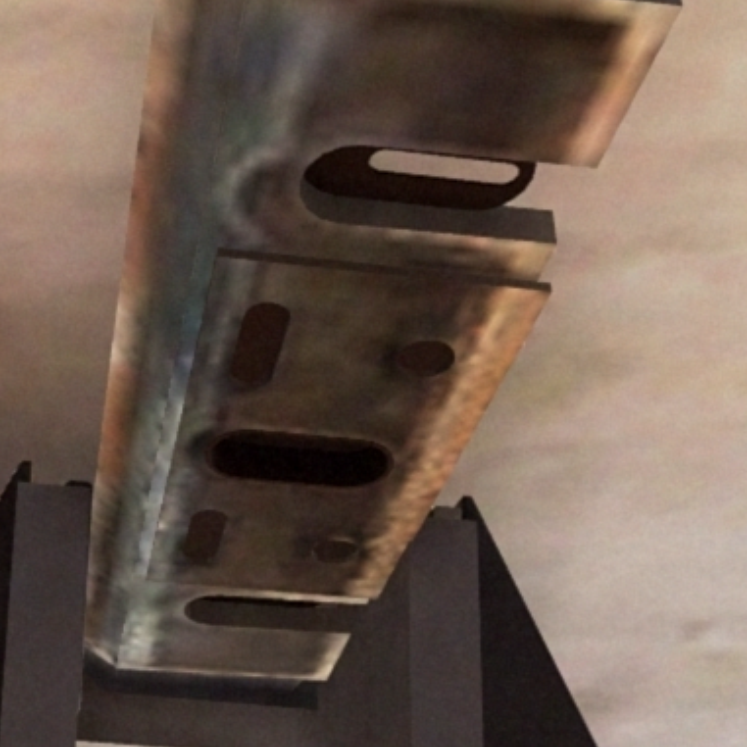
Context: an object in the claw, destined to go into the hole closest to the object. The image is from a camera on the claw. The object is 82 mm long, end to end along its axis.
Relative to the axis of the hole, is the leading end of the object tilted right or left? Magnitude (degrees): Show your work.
Leading end at [201, 660]
50 mm back along its center line: [301, 362]
If it were straight, that would be at [374, 439]
The difference has a component of 67.4 px left
At about 13.57 px/mm, that's 67.4 / 13.57 = 5.0 mm
Its back end leans asin(5.0 / 50) = 6° that way, so its leading end points right
Answer: Right, 6°

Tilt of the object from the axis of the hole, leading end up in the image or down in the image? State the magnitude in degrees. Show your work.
Leading end at [201, 660]
50 mm back along its center line: [301, 362]
If it were straight, that would be at [374, 439]
The difference has a component of 73.3 px up in the image
At about 12.63 px/mm, that's 73.3 / 12.63 = 5.8 mm
Its back end leans asin(5.8 / 50) = 7° that way, so its leading end points down in the image
Answer: Down, 7°

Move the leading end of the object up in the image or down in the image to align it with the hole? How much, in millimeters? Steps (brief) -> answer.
Leading end at [201, 660], hole at [191, 675]
Gap along the axis ≈ 6.0 mm
Pushed straight in, it lands at [188, 678]
Its miss has a component of 2.9 px down in the image
Scale that way ≈ 8.79 px/mm
Offset = 2.9 / 8.79 = 0.3 mm
Answer: Up, 0.3 mm

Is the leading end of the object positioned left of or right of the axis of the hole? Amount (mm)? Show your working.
Leading end at [201, 660], hole at [191, 675]
Gap along the axis ≈ 6.0 mm
Pushed straight in, it lands at [188, 678]
Its miss has a component of 3.4 px left
Scale that way ≈ 9.0 px/mm
Offset = 3.4 / 9.0 = 0.4 mm
Answer: Left, 0.4 mm

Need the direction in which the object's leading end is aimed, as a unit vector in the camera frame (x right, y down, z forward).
[-0.12, 0.42, 0.90]

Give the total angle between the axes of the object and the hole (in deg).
9°
